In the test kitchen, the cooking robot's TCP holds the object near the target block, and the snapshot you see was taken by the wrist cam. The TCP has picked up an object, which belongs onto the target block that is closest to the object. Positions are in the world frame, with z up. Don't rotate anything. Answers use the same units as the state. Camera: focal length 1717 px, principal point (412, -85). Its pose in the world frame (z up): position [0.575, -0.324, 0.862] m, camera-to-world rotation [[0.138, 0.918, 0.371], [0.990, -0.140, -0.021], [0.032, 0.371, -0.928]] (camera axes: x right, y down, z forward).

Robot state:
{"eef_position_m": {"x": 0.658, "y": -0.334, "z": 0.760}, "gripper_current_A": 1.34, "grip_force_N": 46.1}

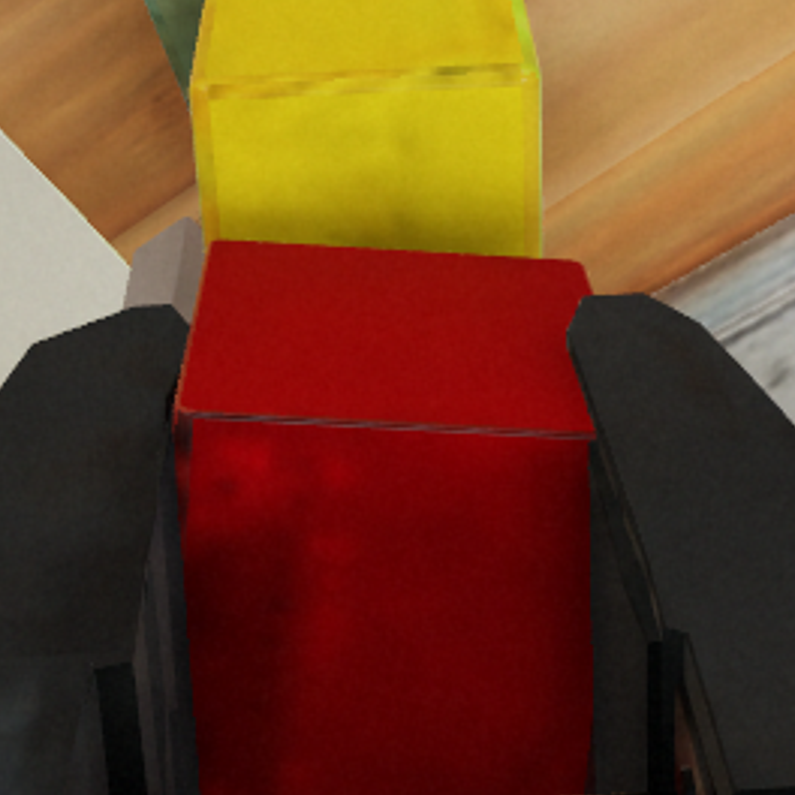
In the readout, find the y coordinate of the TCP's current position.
-0.334
